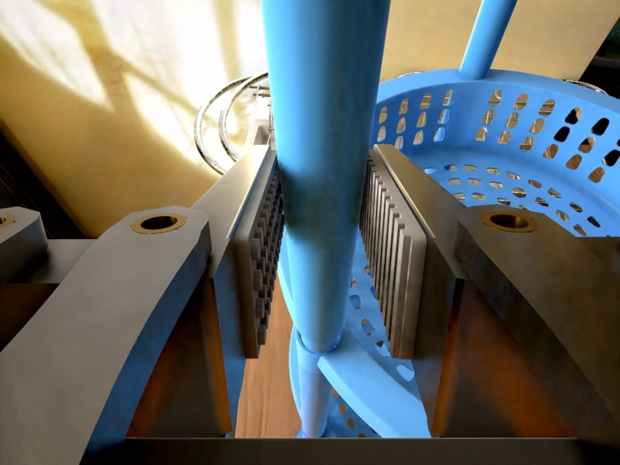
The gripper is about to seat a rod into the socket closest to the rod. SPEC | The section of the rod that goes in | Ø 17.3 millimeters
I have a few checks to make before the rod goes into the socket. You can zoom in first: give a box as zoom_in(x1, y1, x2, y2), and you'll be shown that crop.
zoom_in(250, 260, 390, 400)
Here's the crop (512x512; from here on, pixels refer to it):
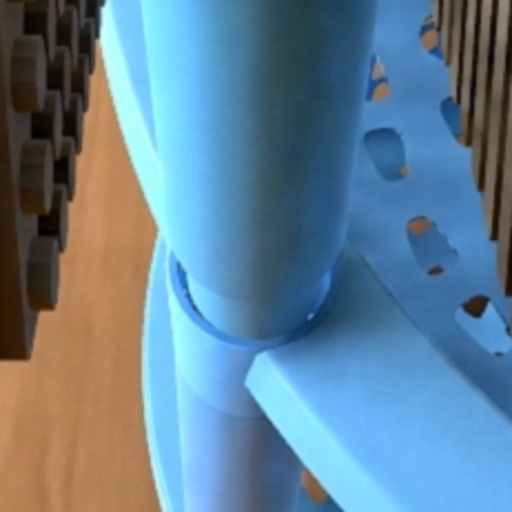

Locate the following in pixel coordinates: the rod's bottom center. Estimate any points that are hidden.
(255, 275)

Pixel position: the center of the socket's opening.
(255, 262)

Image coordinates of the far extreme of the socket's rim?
(259, 192)

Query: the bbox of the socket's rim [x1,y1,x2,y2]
[179, 192, 330, 337]

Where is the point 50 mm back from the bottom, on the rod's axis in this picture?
(258, 86)

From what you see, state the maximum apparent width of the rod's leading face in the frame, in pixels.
136 px

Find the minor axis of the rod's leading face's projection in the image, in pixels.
129 px

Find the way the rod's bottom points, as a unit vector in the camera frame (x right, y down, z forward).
[0.01, 0.58, 0.81]

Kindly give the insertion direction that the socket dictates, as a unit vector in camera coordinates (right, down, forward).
[0.00, 0.58, 0.81]

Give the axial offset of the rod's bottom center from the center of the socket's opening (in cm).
0.14 cm

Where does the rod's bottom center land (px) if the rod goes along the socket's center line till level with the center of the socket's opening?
(255, 279)

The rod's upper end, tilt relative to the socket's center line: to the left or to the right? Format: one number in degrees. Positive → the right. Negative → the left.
-1

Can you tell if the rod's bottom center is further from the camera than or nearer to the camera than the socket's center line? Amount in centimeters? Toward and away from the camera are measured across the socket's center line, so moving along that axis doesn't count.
nearer, 0.22 cm

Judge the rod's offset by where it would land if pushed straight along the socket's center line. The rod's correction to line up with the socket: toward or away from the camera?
Away
